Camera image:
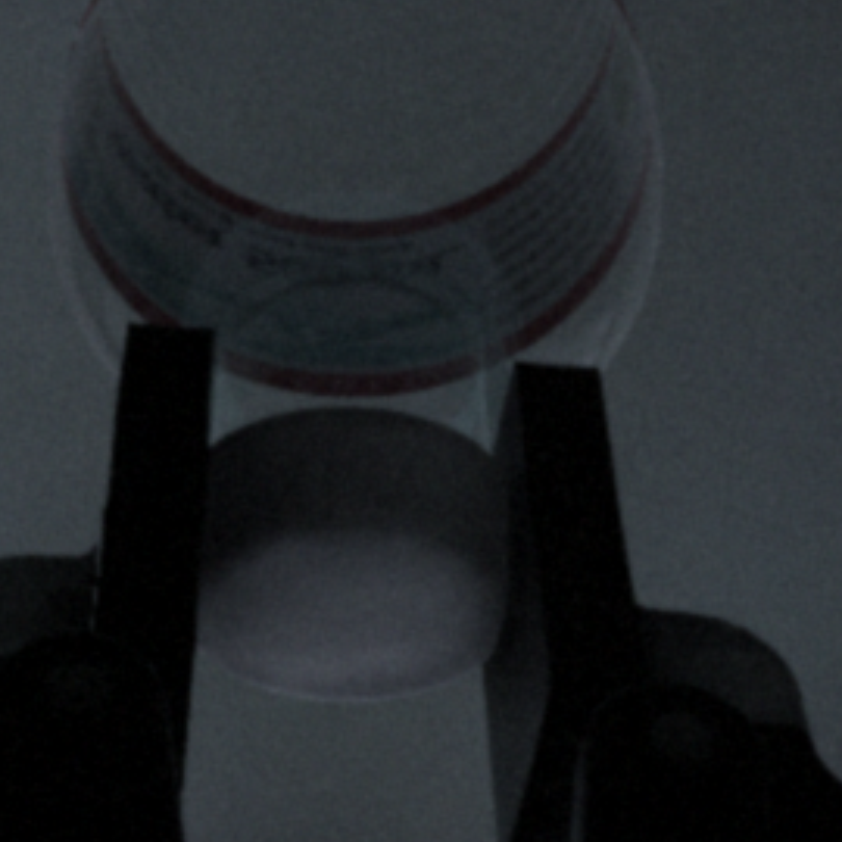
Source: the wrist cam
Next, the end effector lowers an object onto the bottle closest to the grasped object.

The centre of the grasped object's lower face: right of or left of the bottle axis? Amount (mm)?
0 mm
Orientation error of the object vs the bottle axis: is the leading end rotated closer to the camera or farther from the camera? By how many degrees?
closer, 17°
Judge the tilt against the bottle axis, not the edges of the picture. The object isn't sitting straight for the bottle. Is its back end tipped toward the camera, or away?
Away
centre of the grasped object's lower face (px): (348, 508)
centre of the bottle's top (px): (349, 398)
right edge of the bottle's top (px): (511, 399)
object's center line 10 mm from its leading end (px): (345, 611)
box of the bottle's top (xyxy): [192, 264, 507, 521]
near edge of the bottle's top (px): (351, 260)
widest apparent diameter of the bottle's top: 318 px
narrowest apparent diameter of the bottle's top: 257 px
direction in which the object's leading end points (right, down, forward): [0.04, -0.82, 0.57]
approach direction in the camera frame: [0.03, -0.62, 0.78]
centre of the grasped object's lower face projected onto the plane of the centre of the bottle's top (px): (349, 400)
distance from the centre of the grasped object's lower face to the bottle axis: 0 mm
